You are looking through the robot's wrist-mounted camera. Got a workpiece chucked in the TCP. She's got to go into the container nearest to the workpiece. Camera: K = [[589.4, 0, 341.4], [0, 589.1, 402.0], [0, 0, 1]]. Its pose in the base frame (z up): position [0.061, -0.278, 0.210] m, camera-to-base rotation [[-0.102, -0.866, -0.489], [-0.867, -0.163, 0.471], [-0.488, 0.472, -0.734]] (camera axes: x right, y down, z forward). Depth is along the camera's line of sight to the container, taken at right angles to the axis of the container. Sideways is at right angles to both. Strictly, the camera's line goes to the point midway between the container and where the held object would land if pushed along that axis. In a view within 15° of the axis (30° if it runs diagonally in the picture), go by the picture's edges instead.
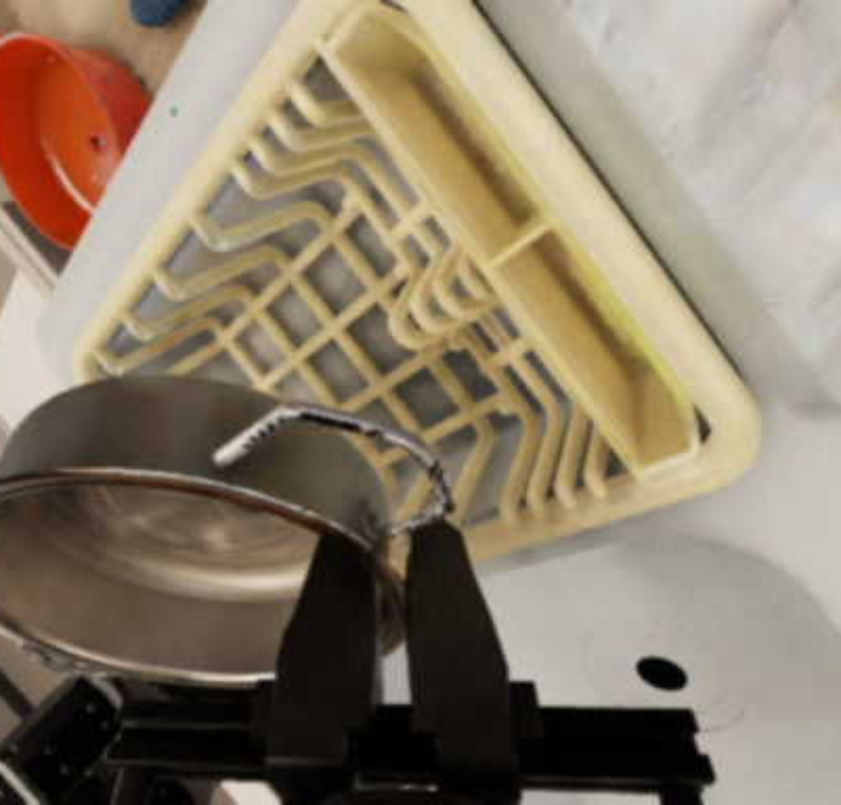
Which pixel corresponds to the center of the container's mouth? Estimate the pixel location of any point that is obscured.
[300, 403]

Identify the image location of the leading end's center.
[208, 494]

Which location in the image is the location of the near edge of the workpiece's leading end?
[299, 401]

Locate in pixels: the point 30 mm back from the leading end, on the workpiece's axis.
[179, 609]

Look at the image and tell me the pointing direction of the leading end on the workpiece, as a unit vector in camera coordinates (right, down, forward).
[0.05, -0.73, 0.68]

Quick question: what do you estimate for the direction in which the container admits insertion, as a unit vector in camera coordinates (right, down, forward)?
[0.49, -0.47, 0.73]

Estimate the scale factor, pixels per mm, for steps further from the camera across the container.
2.4

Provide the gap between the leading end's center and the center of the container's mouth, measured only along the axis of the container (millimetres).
37 mm

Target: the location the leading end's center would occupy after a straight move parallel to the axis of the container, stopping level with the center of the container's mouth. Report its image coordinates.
[289, 421]

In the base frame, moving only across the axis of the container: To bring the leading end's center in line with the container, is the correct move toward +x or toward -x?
+x

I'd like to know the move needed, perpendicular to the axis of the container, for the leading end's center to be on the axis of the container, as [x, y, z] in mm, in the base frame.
[7.0, -5.1, 0.0]

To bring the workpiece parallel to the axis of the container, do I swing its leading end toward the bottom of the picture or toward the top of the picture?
Down

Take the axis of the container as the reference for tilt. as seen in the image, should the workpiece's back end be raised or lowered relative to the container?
it should be raised.

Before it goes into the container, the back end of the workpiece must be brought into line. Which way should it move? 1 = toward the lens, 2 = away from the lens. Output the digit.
2

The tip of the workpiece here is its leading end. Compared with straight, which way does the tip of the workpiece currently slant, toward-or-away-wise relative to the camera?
Away from the camera

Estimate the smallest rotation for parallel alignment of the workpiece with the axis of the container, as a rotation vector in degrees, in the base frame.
[-24, 18, 0]

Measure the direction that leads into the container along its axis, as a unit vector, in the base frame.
[0.00, 0.00, -1.00]

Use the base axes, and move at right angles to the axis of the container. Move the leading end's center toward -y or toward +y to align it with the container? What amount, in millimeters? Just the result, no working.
-y, 5 mm

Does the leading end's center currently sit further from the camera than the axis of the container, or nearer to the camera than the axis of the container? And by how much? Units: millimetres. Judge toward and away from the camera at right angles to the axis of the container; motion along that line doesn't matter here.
Further, 9 mm
